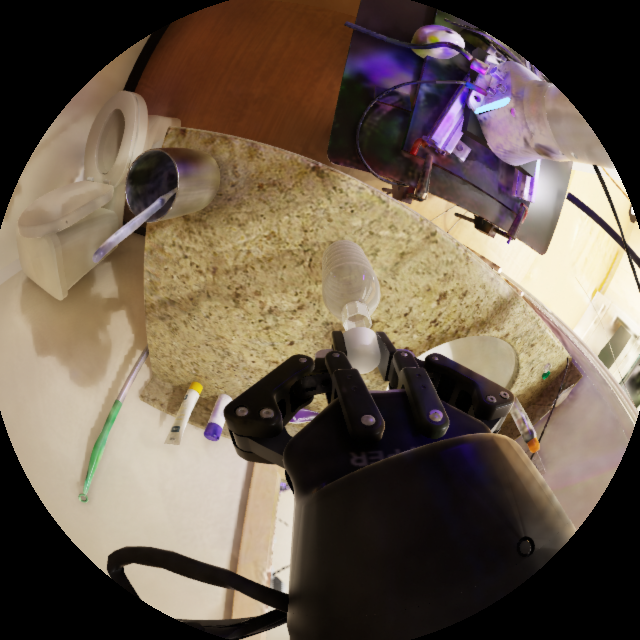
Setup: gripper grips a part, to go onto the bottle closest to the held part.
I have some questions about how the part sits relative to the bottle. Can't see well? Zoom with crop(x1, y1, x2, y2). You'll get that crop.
crop(290, 260, 390, 360)
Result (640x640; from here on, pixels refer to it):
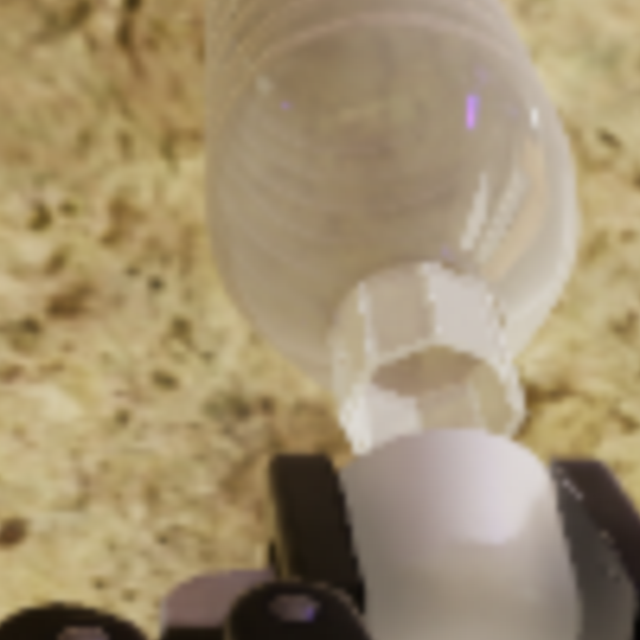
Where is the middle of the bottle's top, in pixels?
x=433, y=415
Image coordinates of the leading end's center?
x=436, y=516
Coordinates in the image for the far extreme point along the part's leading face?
x=450, y=595
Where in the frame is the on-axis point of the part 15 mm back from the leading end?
x=453, y=613
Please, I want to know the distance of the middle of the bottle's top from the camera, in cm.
18.0 cm
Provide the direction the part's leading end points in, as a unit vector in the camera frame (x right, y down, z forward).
[-0.01, -0.64, 0.76]
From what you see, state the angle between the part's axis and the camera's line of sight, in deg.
46 degrees
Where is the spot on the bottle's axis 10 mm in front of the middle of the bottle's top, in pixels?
x=442, y=463
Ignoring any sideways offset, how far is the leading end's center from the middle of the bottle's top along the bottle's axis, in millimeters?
13.9 mm
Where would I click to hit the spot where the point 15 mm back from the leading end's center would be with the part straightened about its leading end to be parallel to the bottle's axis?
x=450, y=602
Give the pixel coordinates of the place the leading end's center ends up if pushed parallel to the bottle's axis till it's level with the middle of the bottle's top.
x=424, y=447
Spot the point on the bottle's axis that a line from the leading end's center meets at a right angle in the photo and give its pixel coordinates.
x=446, y=483
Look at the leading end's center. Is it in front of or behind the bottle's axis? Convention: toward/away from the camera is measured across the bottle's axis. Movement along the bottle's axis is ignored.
Behind
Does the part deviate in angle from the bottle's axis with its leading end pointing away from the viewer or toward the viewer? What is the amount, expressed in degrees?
Toward, 7 degrees
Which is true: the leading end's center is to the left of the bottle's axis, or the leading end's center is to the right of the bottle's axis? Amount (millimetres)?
Left, 1.8 mm
